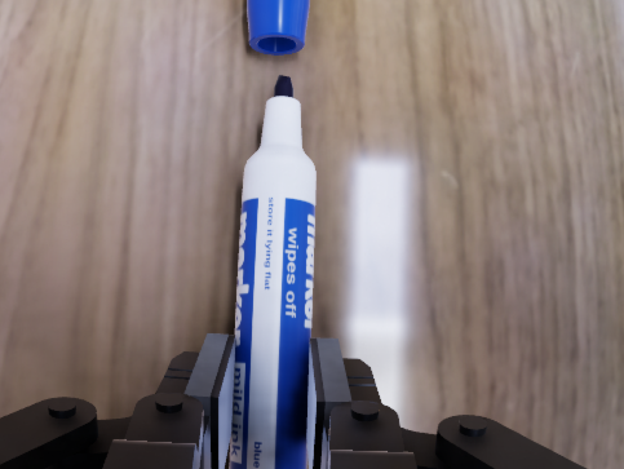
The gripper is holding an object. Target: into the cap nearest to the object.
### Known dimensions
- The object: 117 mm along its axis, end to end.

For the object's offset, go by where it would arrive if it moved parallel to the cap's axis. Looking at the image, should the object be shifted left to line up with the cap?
Yes

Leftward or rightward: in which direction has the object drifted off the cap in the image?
Rightward

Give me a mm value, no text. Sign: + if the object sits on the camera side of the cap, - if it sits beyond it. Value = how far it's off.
3.5

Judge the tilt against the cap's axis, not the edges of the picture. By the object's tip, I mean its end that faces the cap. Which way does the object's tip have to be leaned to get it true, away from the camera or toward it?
Toward

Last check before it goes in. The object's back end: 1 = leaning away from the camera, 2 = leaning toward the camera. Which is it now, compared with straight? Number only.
2

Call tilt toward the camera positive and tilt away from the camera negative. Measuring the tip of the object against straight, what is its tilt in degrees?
-4.3°
